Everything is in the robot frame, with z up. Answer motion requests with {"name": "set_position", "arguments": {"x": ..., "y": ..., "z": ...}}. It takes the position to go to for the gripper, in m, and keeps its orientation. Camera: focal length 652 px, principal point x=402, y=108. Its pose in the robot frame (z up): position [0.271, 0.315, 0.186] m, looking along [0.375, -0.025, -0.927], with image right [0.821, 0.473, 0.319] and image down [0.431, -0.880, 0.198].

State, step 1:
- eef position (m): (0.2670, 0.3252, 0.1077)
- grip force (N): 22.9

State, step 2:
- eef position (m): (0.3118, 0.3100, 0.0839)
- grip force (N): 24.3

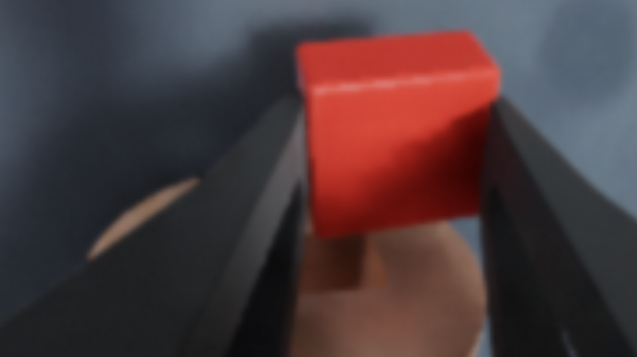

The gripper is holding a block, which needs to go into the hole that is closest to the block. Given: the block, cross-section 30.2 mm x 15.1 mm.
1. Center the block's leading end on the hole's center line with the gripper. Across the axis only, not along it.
{"name": "set_position", "arguments": {"x": 0.2969, "y": 0.3034, "z": 0.0812}}
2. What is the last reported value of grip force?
24.3 N
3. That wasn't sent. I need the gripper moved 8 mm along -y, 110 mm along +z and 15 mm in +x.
{"name": "set_position", "arguments": {"x": 0.3268, "y": 0.3020, "z": 0.1939}}
